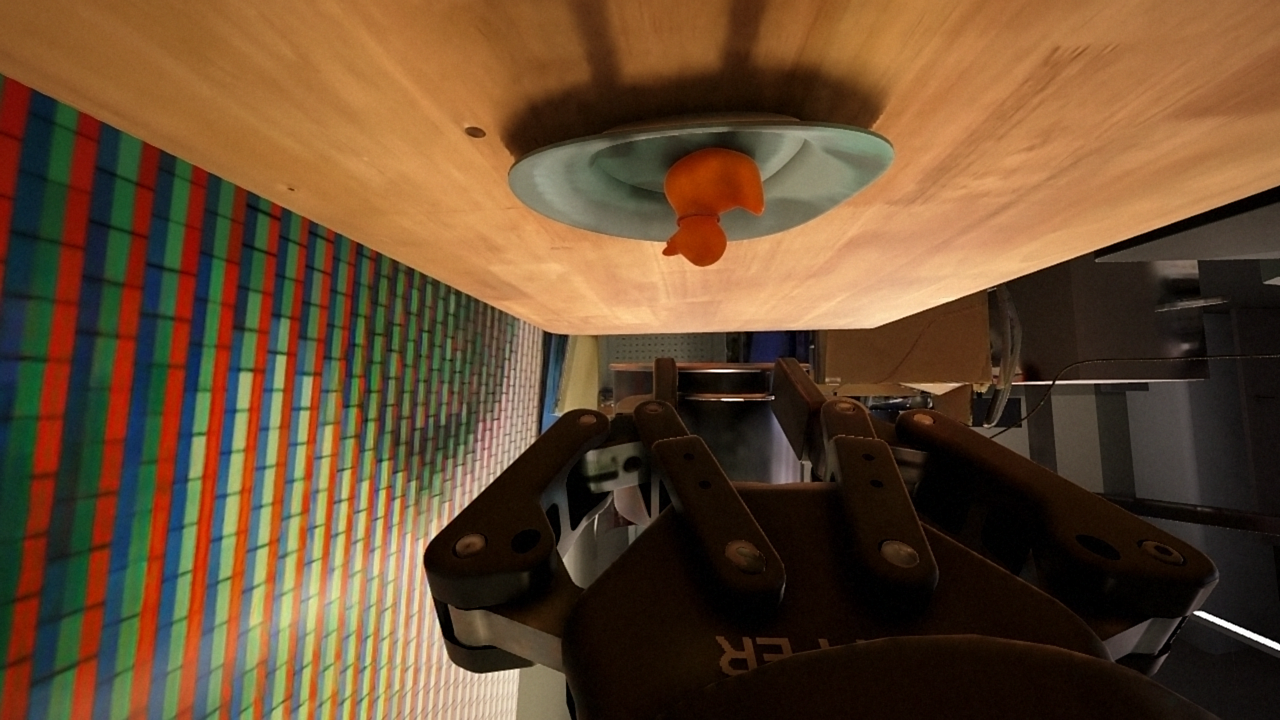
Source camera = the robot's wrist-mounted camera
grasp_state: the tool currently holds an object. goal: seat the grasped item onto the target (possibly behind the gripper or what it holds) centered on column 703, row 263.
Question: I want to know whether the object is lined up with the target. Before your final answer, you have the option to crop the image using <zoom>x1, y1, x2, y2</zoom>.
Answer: <zoom>570, 210, 850, 490</zoom>
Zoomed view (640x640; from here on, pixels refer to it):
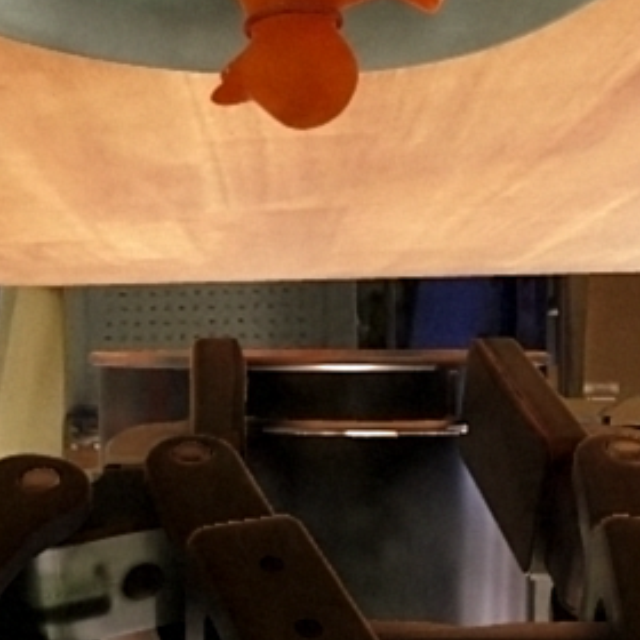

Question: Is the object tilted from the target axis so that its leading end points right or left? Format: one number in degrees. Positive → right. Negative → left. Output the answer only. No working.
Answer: 1

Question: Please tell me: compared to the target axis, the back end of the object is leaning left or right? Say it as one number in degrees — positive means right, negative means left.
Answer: -1

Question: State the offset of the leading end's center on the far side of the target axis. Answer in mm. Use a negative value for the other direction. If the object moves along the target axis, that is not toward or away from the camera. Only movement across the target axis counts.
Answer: 2

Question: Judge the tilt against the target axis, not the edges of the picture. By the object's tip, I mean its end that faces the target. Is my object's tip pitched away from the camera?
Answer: No.

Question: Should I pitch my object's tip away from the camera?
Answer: Yes.

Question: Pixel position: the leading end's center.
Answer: (311, 351)

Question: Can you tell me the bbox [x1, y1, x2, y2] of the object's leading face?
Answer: [86, 349, 549, 354]

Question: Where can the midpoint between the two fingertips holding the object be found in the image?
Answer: (347, 388)

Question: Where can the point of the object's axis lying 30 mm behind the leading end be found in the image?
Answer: (311, 491)

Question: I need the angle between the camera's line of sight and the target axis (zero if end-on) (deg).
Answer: 74 degrees

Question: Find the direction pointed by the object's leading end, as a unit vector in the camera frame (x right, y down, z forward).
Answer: [-0.01, -1.00, 0.00]

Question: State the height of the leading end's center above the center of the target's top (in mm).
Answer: 50 mm

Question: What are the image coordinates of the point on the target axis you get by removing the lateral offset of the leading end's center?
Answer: (310, 350)

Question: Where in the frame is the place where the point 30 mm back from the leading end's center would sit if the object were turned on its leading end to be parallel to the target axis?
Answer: (314, 492)

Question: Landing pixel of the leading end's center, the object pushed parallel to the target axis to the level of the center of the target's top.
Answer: (305, 124)
